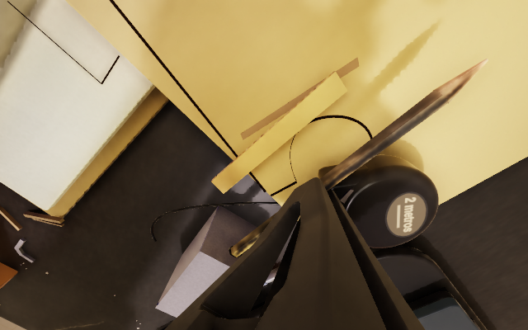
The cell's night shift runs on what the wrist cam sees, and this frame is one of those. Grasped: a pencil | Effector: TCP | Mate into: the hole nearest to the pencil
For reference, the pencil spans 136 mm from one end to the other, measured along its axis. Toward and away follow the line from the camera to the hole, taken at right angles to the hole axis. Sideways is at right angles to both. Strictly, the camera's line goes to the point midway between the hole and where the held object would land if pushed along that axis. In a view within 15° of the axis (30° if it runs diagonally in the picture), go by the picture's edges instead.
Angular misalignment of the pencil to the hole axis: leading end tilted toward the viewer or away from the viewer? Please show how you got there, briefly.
If it were straight, the pencil would be seen about 48° from end-on
It's seen about 45° from end-on
Its tail end leans 48 - 45 = 3° toward the viewer, so its leading end points away from the viewer
Answer: Away
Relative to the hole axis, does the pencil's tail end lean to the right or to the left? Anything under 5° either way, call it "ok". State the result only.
Right
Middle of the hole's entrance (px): [234, 251]
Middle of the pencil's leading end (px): [235, 251]
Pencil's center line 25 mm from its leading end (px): [262, 230]
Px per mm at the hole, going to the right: 1.7
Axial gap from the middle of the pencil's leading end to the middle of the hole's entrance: 1.6 mm
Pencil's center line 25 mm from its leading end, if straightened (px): [259, 224]
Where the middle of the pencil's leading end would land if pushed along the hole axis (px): [233, 253]
